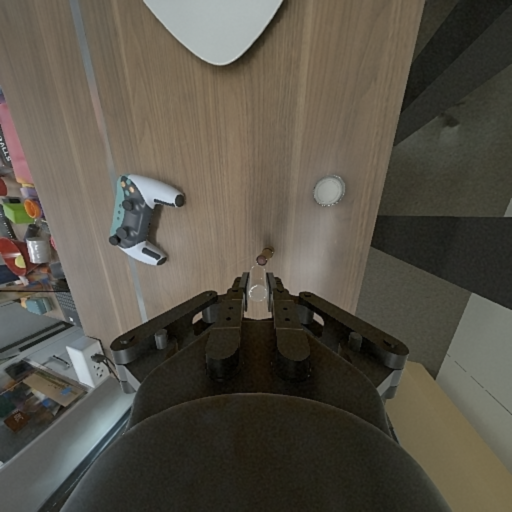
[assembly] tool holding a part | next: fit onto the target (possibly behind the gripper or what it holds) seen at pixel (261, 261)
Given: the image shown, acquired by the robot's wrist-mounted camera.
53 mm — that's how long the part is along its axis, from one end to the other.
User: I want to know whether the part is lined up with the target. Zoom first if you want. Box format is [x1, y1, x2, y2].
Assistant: [200, 200, 300, 300]
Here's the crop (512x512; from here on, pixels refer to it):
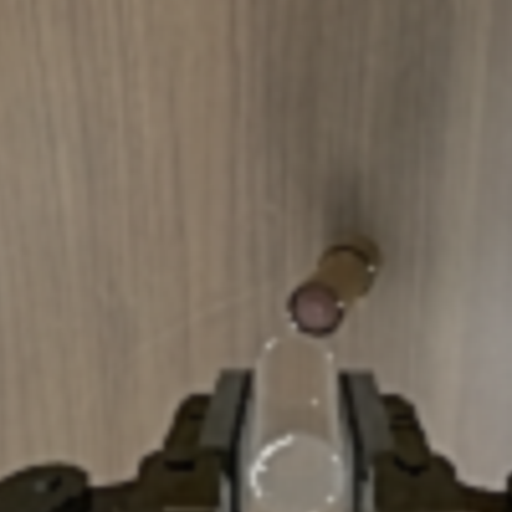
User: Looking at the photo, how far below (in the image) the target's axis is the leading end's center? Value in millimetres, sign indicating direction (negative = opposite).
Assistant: 7.7
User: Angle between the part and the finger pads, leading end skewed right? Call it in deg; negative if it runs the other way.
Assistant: -1
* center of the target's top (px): (312, 313)
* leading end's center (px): (295, 367)
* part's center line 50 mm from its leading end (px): (296, 471)
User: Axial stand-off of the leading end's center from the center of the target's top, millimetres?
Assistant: Hard to tell at this size: roughly 10 to 32 mm. A closer look would settle it.
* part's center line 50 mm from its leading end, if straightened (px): (224, 465)
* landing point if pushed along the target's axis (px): (313, 341)
